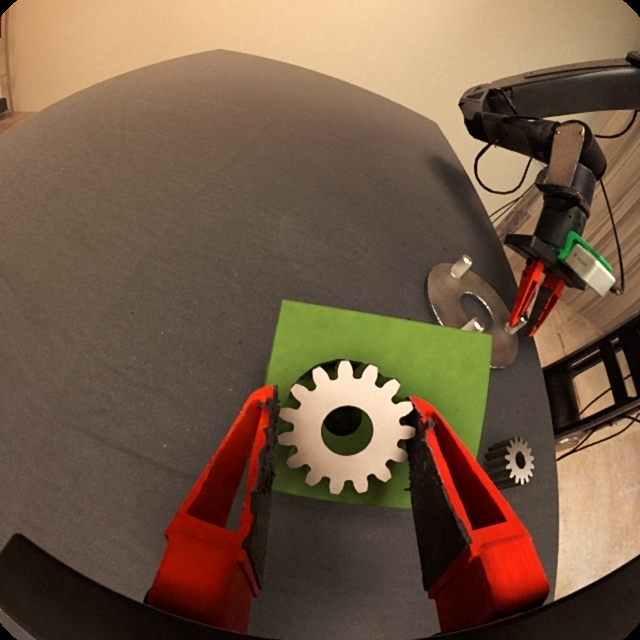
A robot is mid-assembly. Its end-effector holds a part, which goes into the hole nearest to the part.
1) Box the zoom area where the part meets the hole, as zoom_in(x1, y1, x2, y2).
zoom_in(230, 330, 470, 570)
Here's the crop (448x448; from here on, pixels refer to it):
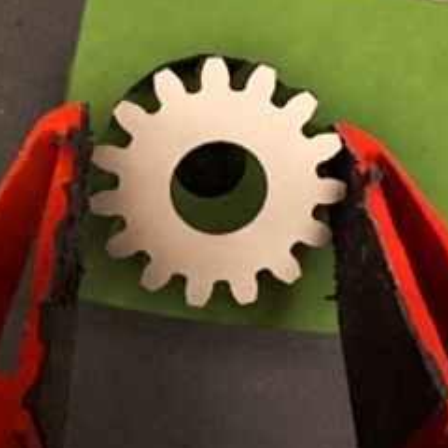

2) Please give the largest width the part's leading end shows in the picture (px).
207

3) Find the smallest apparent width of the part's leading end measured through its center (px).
199

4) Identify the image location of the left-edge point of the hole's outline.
(102, 158)

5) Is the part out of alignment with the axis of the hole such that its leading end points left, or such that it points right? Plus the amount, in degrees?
1° left

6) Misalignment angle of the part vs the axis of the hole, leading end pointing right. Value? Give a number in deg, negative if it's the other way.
-1

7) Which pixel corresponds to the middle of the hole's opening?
(208, 159)

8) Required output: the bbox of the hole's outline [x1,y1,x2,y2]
[103, 54, 312, 259]

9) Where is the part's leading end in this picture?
(209, 162)

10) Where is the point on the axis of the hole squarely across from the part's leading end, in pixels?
(209, 160)

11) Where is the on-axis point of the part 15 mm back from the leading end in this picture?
(214, 176)

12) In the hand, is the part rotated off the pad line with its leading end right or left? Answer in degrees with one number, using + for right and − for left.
0

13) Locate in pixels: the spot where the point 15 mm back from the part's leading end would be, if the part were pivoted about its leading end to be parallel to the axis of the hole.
(213, 171)

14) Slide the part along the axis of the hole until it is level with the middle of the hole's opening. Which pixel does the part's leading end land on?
(209, 160)

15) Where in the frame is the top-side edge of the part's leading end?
(209, 58)

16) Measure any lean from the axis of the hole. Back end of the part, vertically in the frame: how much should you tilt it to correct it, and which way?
3°, up
